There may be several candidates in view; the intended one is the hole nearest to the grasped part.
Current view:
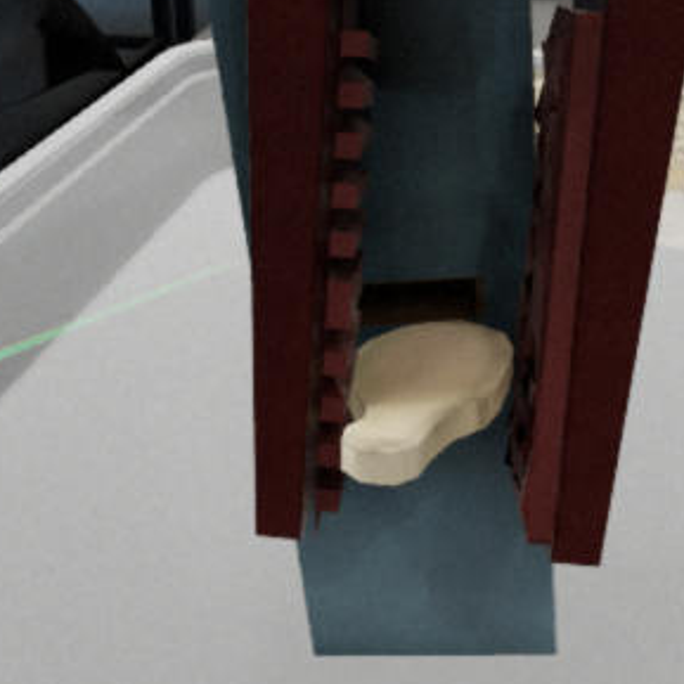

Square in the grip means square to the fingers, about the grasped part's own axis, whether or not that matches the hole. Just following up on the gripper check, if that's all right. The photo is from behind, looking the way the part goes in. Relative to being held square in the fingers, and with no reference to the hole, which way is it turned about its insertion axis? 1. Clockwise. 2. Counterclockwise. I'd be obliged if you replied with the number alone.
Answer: 2
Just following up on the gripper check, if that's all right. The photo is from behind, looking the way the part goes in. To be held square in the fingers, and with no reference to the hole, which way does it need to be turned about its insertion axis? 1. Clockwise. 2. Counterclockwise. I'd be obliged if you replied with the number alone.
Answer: 1
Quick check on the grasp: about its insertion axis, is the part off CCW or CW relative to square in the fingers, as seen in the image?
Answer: CCW
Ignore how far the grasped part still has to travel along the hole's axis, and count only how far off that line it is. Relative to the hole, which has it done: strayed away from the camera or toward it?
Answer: away
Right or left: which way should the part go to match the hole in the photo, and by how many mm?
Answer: Left, 5.2 mm
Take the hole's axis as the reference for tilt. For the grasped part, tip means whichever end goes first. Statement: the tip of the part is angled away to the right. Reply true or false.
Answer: true
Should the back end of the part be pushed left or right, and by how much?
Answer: Right, 7.2°
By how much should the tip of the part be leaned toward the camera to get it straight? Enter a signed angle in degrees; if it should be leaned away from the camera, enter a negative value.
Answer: 10.4°
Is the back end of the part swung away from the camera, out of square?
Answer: No
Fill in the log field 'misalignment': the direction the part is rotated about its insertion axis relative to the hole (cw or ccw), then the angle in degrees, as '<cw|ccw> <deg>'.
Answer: ccw 1.9
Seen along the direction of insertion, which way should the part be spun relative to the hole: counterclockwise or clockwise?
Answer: It should be spun clockwise.
